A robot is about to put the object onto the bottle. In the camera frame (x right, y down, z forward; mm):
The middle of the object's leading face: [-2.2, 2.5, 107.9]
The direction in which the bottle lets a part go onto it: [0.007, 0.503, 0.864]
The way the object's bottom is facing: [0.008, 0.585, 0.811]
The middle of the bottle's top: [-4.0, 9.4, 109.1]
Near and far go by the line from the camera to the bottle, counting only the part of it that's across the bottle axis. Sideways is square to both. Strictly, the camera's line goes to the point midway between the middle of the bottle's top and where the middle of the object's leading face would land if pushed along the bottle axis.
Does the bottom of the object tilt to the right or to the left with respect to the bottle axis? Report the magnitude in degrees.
0°
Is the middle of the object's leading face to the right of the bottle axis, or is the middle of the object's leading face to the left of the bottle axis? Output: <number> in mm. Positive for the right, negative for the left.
2.1
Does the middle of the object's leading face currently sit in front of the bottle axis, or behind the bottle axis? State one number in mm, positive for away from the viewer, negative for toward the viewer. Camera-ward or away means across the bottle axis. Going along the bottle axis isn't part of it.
5.1
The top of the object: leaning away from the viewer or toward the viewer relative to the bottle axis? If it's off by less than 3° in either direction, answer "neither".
away
